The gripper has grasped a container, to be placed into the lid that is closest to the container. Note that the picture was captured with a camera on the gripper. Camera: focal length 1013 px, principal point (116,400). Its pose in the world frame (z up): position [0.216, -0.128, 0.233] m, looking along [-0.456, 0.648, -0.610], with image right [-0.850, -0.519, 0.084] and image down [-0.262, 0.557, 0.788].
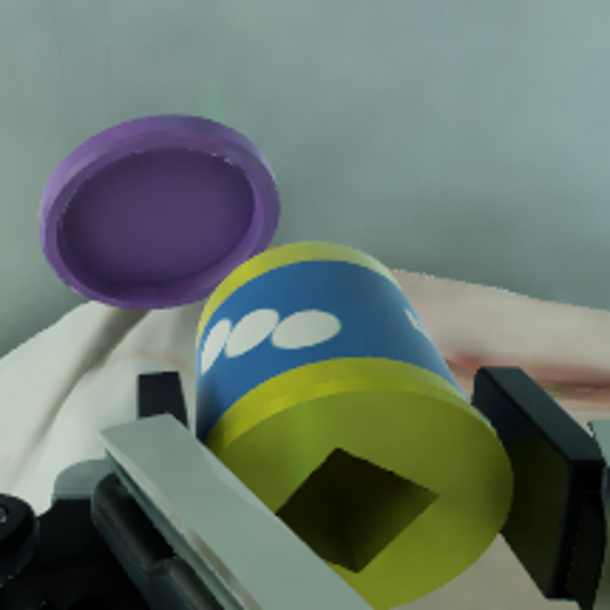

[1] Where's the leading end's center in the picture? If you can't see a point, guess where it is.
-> (299,328)
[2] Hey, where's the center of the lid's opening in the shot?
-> (160,231)
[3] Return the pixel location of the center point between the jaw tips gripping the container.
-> (319,417)
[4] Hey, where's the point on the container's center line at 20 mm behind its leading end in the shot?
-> (317,395)
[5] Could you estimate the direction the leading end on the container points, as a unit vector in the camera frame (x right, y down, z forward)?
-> [-0.01, -0.62, 0.78]
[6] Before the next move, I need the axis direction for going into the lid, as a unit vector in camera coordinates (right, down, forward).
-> [-0.08, -0.79, 0.61]
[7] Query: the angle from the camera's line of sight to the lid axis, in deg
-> 43
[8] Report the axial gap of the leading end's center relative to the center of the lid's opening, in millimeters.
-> 38
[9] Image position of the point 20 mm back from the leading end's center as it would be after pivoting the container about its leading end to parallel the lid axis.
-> (322,414)
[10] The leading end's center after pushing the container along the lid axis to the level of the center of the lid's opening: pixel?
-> (264,192)
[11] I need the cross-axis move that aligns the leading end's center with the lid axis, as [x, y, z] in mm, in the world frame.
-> [13.4, 18.8, 0.0]
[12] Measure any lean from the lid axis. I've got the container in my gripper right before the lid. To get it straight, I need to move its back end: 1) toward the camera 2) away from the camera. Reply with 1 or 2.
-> 2
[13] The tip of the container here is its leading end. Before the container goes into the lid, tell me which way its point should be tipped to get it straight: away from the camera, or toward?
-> Toward
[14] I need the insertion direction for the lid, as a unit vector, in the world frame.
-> [0.00, 0.00, -1.00]
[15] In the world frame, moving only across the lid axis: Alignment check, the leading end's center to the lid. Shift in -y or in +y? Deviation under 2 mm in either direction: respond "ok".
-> +y
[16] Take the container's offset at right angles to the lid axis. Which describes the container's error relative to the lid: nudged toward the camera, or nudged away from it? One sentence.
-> It's nudged toward the camera.
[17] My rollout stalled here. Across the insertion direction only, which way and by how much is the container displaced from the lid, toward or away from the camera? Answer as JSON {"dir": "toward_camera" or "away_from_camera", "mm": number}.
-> {"dir": "toward_camera", "mm": 4}
